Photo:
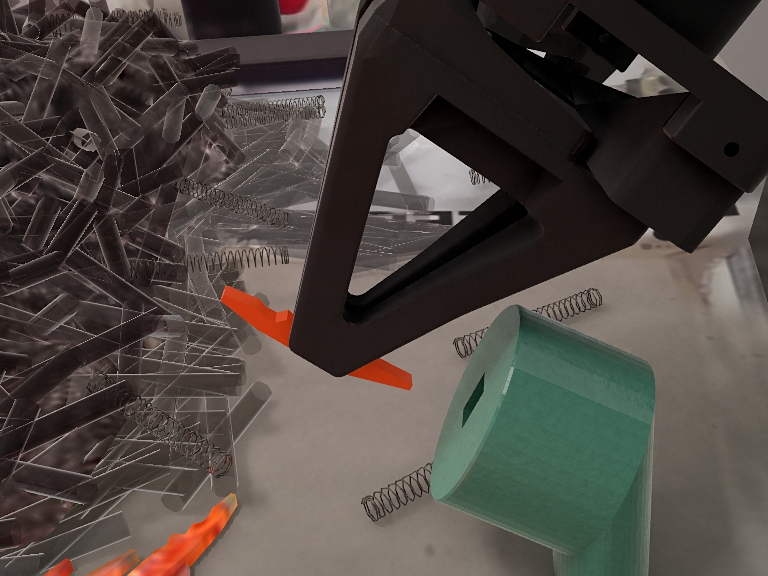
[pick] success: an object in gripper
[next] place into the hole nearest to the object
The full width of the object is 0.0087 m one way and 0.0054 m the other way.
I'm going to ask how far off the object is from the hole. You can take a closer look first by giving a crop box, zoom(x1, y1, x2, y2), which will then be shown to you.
zoom(310, 300, 510, 500)
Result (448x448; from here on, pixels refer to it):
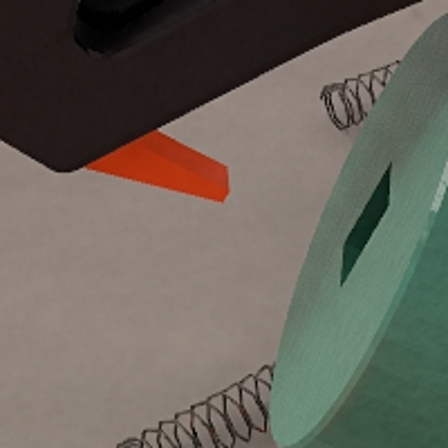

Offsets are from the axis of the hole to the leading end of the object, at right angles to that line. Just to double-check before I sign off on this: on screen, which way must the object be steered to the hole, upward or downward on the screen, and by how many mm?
Upward, 1.9 mm

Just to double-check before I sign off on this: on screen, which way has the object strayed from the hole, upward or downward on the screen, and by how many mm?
Downward, 1.9 mm

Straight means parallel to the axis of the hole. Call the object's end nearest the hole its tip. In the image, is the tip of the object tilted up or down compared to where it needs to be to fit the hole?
down

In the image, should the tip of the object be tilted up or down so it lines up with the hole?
up

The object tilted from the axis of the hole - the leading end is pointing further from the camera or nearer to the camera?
further

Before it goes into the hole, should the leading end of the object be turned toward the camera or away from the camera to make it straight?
toward

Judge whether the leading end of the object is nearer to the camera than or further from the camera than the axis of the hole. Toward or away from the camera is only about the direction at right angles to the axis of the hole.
further

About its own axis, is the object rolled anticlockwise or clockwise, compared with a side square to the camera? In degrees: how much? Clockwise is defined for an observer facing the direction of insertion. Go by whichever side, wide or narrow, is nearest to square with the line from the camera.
24 degrees clockwise

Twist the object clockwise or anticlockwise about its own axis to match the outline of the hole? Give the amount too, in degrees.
8 degrees clockwise

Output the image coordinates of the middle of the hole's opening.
(365, 225)

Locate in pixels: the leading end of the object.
(224, 186)

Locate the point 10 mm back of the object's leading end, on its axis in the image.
(140, 144)

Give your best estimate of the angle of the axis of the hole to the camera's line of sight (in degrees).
78

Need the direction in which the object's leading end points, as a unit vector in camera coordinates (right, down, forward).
[0.87, 0.45, 0.22]

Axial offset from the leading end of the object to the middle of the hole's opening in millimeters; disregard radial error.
14.3 mm

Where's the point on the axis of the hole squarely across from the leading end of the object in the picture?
(238, 171)

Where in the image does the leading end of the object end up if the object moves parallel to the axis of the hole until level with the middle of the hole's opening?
(349, 238)

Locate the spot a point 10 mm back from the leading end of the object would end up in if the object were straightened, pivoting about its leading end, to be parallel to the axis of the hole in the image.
(136, 149)
